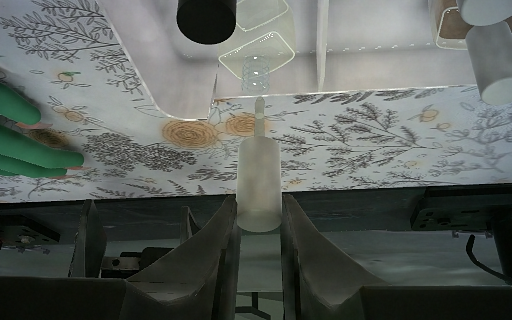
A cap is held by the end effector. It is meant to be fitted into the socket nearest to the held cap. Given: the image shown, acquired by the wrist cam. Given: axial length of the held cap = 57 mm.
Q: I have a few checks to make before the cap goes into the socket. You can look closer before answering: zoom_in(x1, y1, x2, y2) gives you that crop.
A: zoom_in(200, 50, 320, 170)
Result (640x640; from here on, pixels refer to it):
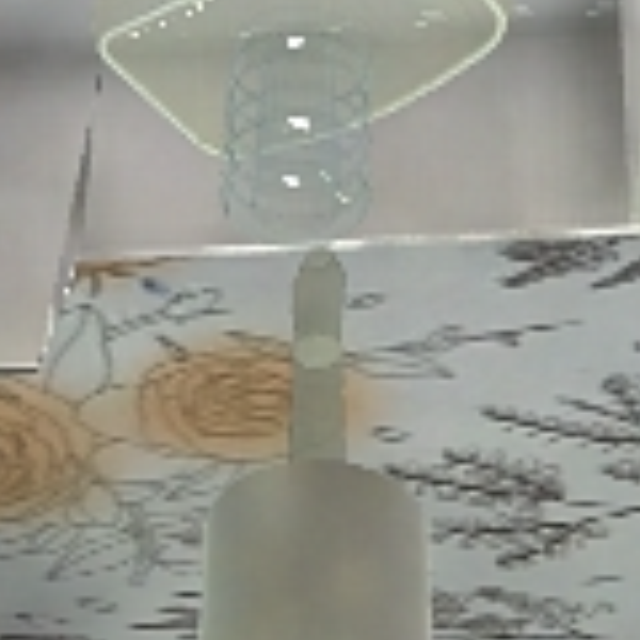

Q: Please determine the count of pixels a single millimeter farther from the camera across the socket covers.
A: 8.1

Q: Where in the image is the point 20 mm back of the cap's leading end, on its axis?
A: (316, 453)

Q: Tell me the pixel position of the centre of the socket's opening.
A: (295, 209)

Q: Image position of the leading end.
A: (318, 256)

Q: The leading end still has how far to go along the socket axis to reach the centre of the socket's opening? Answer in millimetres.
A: 2.9 mm

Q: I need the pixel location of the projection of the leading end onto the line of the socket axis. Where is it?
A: (294, 239)

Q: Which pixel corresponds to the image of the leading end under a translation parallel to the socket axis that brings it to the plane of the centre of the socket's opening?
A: (319, 226)

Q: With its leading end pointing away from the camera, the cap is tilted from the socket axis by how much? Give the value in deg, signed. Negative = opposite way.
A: +9.4

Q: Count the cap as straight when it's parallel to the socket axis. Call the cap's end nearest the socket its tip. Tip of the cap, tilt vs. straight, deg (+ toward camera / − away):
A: -9.4°
